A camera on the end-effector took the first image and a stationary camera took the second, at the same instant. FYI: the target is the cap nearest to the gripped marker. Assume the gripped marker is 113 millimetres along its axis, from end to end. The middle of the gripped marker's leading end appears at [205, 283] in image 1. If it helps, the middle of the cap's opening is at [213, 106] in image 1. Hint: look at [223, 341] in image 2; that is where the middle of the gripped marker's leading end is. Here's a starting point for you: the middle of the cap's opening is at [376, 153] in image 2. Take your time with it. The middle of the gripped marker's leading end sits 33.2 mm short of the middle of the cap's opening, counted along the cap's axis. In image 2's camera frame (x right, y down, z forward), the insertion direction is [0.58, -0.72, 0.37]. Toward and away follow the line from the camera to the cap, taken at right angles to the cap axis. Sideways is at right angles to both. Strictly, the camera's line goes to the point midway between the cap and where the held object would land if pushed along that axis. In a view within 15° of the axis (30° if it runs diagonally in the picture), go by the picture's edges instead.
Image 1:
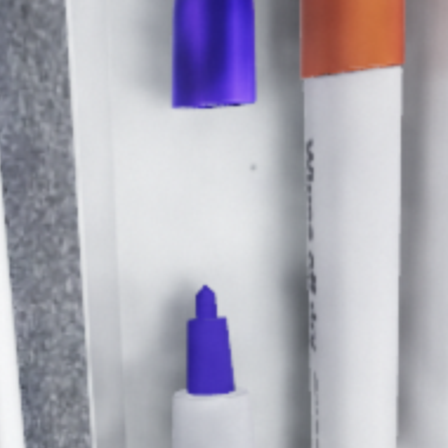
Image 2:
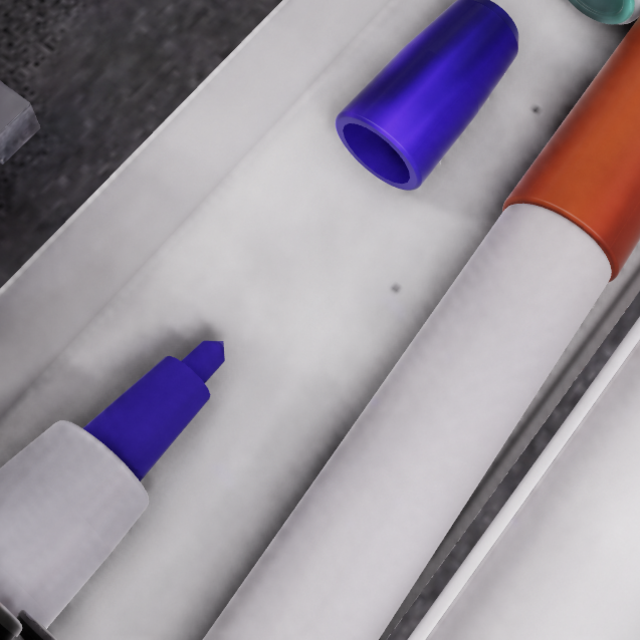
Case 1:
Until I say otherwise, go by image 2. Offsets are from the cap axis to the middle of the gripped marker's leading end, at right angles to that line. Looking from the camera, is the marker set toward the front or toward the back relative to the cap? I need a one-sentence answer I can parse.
It is set toward the back.
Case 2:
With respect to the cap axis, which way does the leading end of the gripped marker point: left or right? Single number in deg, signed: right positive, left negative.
3
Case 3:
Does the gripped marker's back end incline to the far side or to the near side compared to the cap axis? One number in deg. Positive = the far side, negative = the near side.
-8
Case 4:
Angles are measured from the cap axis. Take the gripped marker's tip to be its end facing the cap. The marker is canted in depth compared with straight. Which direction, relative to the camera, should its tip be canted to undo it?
Toward the camera
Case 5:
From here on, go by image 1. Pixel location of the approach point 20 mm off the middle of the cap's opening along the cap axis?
[214, 218]
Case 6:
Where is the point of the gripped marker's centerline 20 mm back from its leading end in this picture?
[210, 381]
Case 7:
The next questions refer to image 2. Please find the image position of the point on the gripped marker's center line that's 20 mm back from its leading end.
[116, 449]
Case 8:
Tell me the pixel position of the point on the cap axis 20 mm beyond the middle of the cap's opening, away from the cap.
[285, 257]
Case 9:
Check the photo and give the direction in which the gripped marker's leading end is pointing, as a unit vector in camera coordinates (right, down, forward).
[0.58, -0.65, 0.50]
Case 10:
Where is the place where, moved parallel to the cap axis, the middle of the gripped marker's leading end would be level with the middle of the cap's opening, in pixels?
[375, 167]
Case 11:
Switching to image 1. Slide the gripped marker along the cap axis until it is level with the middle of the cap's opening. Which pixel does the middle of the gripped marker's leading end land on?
[203, 108]
